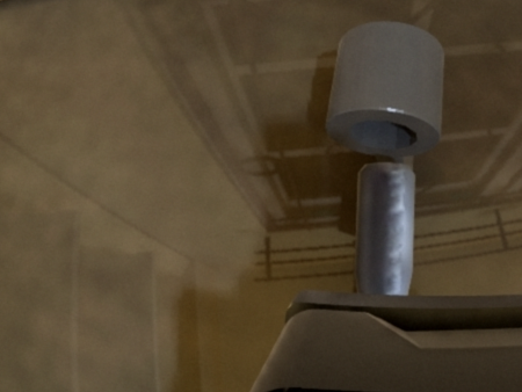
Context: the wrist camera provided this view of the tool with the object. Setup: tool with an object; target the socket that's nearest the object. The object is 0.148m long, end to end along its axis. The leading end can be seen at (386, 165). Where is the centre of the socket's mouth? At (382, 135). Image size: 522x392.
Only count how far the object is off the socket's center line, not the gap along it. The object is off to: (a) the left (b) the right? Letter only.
b

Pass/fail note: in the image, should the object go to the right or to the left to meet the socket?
To the left

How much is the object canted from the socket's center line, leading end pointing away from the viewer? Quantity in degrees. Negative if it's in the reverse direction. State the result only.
-13

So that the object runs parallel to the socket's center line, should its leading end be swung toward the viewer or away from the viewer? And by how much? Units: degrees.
13 deg away

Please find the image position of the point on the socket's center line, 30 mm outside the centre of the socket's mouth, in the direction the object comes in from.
(371, 232)

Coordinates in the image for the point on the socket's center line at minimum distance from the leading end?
(379, 162)

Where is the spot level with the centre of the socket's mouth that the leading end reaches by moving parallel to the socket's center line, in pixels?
(389, 138)
